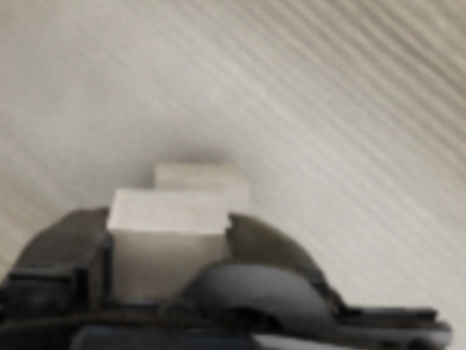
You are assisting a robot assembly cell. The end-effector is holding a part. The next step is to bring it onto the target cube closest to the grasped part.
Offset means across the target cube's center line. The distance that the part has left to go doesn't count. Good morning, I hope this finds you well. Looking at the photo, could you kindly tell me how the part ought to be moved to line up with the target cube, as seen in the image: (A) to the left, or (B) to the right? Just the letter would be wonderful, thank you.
B
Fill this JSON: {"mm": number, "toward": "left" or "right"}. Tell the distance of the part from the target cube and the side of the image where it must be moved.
{"mm": 9.9, "toward": "right"}
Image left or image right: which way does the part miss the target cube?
Image left
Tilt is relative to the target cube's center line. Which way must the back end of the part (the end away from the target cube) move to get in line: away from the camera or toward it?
Toward it
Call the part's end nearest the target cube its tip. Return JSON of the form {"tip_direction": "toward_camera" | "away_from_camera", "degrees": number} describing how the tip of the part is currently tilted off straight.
{"tip_direction": "toward_camera", "degrees": 5}
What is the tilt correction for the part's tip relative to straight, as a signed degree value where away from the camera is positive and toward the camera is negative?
+5°
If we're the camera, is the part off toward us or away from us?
toward us
